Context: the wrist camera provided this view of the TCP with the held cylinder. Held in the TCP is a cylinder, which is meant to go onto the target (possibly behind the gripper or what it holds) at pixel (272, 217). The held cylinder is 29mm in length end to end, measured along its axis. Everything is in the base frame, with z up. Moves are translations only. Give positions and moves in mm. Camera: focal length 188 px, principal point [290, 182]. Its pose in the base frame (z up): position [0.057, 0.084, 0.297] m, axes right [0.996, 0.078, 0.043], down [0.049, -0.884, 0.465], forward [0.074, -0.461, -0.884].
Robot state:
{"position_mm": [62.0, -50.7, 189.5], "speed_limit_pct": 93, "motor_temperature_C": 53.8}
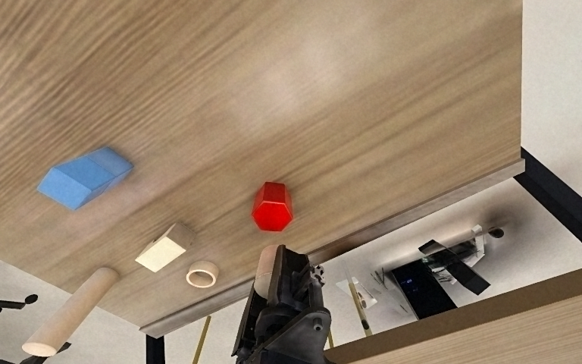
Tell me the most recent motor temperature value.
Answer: 53.8 C
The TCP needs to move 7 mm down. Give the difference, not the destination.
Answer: [0.0, 0.0, -7.0]
